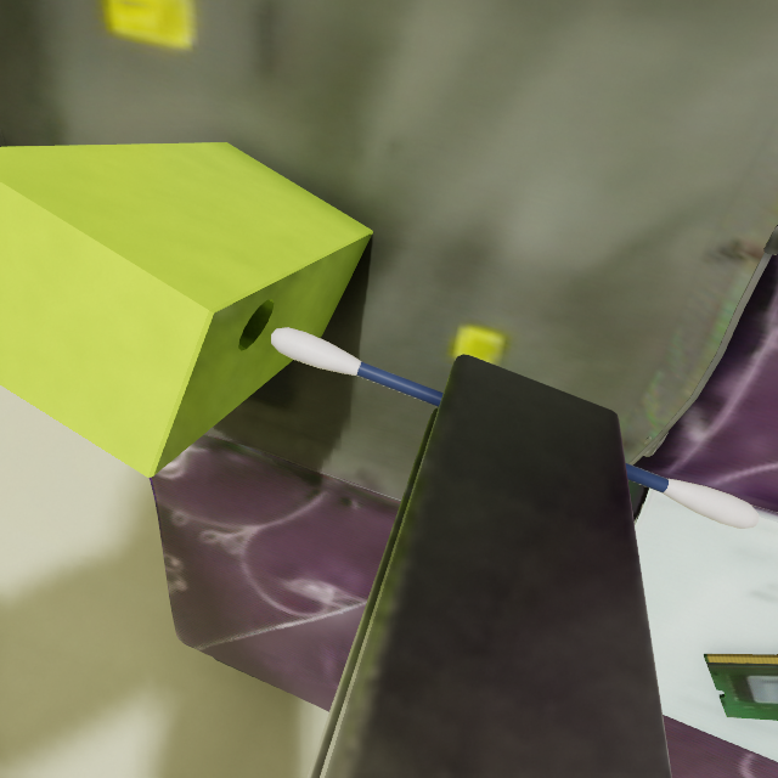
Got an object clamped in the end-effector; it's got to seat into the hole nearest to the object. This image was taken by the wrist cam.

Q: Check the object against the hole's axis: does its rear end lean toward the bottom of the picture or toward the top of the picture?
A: Up
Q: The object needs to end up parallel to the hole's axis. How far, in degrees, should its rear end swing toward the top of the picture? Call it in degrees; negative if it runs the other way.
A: -11
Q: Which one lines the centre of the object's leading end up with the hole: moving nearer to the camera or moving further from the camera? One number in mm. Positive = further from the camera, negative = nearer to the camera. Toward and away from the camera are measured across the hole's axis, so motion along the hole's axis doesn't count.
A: 5.5
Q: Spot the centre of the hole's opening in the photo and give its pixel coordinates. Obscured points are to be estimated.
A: (256, 325)
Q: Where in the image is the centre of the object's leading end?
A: (270, 334)
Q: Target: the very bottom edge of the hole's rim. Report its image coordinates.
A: (240, 350)
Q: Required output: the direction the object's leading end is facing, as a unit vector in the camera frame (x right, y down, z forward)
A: [-0.93, -0.36, 0.03]
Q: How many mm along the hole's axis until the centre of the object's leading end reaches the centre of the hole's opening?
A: 4.3 mm
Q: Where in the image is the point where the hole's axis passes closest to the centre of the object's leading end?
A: (278, 338)
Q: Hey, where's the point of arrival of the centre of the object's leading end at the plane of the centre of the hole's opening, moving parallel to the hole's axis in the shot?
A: (247, 320)
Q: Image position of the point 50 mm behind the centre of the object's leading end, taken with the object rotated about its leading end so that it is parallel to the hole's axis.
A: (542, 502)
